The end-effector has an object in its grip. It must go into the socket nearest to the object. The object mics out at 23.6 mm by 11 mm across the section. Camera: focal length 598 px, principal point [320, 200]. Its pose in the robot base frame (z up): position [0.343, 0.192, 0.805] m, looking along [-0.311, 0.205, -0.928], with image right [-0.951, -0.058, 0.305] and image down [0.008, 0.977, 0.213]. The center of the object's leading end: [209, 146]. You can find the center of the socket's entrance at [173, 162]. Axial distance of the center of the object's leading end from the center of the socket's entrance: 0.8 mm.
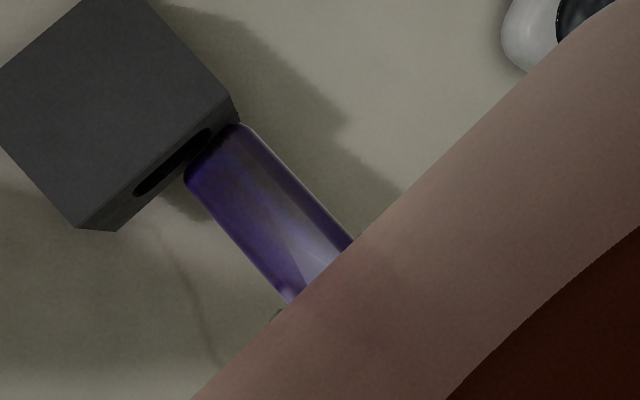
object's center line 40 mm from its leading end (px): [306, 254]
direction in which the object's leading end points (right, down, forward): [-0.66, -0.71, 0.22]
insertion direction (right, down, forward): [-0.68, -0.74, 0.03]
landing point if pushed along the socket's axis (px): [207, 144]
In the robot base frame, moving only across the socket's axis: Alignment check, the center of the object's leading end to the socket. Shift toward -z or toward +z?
+z
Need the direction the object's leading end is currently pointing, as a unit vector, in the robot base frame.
[0.56, -0.61, -0.56]
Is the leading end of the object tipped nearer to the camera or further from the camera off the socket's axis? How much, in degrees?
further, 10.8°
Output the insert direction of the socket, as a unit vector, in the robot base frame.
[0.63, -0.67, -0.39]
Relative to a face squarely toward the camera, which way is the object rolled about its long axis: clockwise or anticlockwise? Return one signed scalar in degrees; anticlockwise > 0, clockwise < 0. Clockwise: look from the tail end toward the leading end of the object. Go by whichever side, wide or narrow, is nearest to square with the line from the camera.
13.3
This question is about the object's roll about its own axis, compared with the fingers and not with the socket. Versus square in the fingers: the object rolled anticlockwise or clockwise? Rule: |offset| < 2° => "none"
none
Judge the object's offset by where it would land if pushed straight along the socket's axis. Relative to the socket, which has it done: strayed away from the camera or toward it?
away
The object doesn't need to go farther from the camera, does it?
No, it doesn't.
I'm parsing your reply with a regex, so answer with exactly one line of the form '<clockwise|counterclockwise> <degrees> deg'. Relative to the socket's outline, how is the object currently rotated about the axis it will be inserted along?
counterclockwise 13.7 deg
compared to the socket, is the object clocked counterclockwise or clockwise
counterclockwise
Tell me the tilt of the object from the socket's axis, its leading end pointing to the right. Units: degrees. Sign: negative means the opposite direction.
0.8
